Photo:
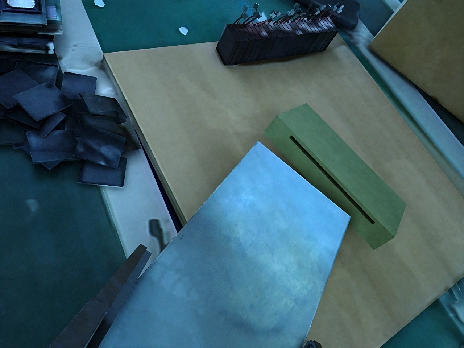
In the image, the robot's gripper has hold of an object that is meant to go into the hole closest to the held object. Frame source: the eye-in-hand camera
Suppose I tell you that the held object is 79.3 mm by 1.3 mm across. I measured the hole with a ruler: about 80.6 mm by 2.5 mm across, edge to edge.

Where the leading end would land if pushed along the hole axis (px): [312, 172]
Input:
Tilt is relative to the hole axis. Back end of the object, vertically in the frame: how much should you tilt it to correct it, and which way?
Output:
15°, up
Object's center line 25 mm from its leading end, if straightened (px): [288, 192]
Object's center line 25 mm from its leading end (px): [290, 202]
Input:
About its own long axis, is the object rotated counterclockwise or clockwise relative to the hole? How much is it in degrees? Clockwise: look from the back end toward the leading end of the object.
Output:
1° counterclockwise
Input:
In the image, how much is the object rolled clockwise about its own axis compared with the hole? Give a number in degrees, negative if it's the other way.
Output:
-1
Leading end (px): [304, 179]
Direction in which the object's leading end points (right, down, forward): [0.47, -0.55, 0.69]
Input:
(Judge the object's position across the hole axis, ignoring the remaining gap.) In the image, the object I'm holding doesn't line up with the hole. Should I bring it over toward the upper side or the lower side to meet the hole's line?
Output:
lower
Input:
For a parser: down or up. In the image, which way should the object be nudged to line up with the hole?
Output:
down
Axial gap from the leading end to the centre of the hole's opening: 15.3 mm
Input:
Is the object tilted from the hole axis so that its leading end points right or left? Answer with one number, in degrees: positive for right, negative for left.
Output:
-3
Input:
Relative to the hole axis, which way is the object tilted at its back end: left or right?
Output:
Right
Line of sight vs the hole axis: 26°
